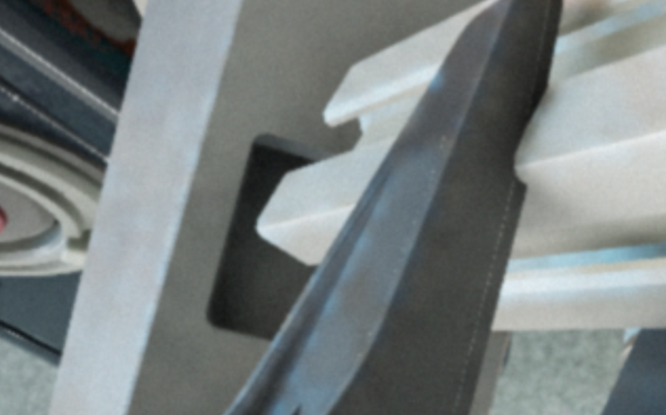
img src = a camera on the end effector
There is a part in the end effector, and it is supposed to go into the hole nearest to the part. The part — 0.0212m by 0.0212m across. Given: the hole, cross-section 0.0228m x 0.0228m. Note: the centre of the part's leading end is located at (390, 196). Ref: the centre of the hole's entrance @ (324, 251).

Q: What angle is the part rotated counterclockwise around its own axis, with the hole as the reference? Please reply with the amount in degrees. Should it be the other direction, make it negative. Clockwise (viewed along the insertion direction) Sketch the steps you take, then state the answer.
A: Across its leading end, its midline runs from (305, 142) to (473, 249)
Matched to the hole, that would run from (293, 169) to (483, 223)
So it's rolled about 16° clockwise
Final answer: -16
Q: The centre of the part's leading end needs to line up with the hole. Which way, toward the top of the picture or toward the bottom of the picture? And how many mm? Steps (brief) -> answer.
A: Leading end at (390, 196), hole at (324, 251)
Gap along the axis ≈ 24.4 mm
Pushed straight in, it lands at (329, 209)
Its miss has a component of 41.9 px toward the top of the picture
Scale that way ≈ 8.63 px/mm
Offset = 41.9 / 8.63 = 4.9 mm
Final answer: 4.9 mm down
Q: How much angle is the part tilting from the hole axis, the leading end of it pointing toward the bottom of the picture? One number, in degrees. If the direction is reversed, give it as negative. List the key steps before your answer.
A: Leading end at (390, 196)
50 mm back along its center line: (570, 153)
If it were straight, that would be at (570, 158)
The difference has a component of 5.1 px toward the top of the picture
At about 12.39 px/mm, that's 5.1 / 12.39 = 0.4 mm
Its tail end leans asin(0.4 / 50) = 0° that way
Final answer: 0
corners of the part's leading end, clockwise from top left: (357, 57), (521, 165), (423, 336), (251, 230)
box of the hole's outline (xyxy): [202, 129, 439, 371]
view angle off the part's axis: 17°
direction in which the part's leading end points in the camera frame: [-0.42, 0.11, 0.90]
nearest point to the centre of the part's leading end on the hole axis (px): (385, 243)
